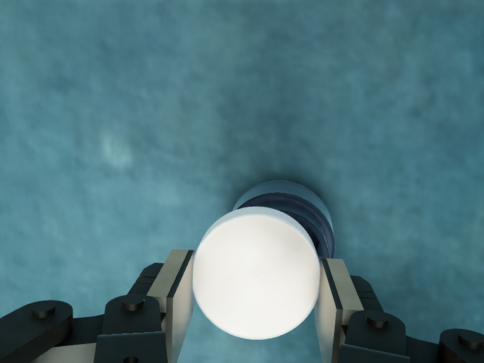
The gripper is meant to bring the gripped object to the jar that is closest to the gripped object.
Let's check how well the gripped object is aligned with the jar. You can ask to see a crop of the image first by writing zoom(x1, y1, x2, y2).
zoom(150, 130, 370, 350)
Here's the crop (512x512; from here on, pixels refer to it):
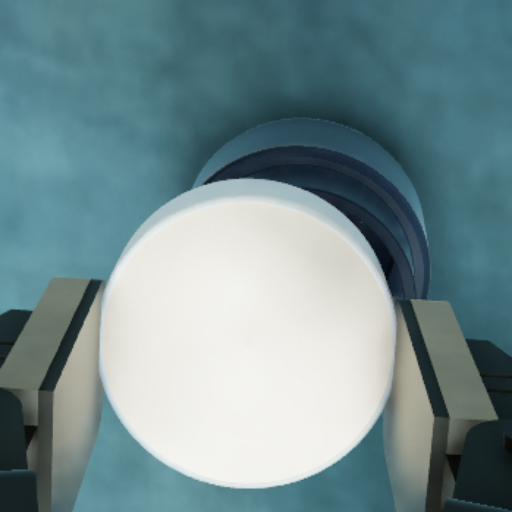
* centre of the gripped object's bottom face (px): x=248, y=317
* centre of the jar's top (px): x=294, y=301
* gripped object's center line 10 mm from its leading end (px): x=246, y=340
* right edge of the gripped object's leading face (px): x=388, y=340
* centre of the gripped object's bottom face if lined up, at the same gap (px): x=291, y=331
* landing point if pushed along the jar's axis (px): x=254, y=288
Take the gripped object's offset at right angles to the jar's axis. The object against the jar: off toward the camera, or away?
toward the camera
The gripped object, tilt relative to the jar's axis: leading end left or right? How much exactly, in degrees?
3° left
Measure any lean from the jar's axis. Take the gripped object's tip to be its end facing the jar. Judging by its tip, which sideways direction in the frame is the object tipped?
Left
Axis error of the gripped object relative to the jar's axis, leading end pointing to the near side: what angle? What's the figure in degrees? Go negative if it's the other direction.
-8
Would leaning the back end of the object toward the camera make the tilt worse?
Yes
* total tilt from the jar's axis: 8°
